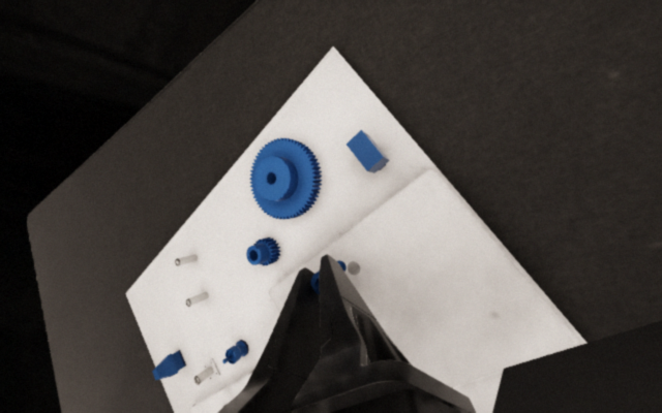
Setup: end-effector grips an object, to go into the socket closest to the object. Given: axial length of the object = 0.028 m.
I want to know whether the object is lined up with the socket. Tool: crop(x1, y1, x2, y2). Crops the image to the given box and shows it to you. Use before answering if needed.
crop(290, 220, 400, 330)
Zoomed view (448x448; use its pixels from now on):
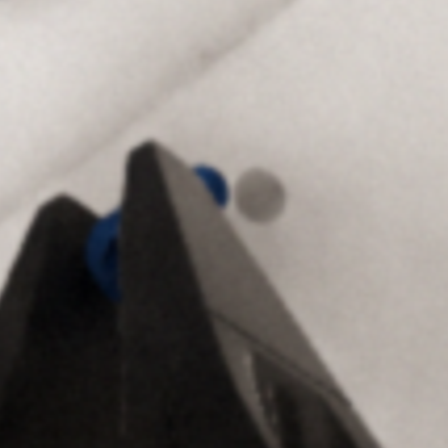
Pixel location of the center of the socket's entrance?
[258, 196]
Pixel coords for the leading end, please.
[205, 189]
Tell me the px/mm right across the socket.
5.9
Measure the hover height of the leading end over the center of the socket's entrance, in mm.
9 mm
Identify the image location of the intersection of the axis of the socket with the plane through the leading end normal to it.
[237, 213]
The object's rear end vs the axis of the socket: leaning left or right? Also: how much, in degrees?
Hard to tell from this view: probably between 6 degrees left and 38 degrees right. A closer look or another angle would help.
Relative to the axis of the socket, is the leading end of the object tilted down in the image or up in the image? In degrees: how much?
Can't tell exactly from this view: probably between 40 degrees up and 3 degrees down. I'd look again from closer, or from another side.
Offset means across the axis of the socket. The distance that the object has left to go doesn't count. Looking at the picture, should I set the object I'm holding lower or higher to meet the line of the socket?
lower
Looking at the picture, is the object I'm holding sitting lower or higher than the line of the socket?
higher
